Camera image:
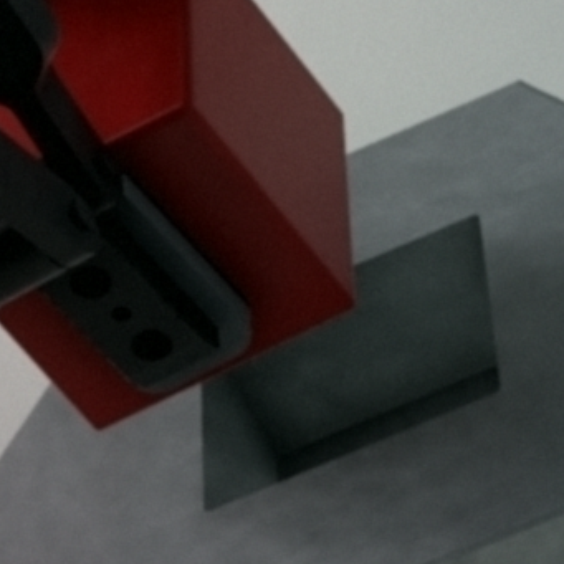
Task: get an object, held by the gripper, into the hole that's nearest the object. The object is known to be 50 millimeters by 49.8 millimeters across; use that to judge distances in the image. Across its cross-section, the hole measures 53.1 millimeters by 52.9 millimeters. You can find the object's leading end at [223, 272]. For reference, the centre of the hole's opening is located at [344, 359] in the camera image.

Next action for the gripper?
Swing the object's back end 8° right and 5° away from the camera, pivoting on its lower end. Turn it 4° counterclockwise, as seen from its back end. Move the object 9.9 mm right and 10.2 mm toward the camera. Then guide it straight in.
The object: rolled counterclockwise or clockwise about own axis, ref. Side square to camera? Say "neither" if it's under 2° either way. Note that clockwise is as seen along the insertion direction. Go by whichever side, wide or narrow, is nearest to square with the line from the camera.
Clockwise
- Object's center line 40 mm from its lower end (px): [89, 113]
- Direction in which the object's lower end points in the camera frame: [0.50, 0.63, 0.59]
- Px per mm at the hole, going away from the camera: 3.2
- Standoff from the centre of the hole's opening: 20.1 mm
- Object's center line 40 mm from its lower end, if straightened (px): [112, 86]
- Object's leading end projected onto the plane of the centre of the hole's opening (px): [277, 362]
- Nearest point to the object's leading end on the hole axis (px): [291, 268]
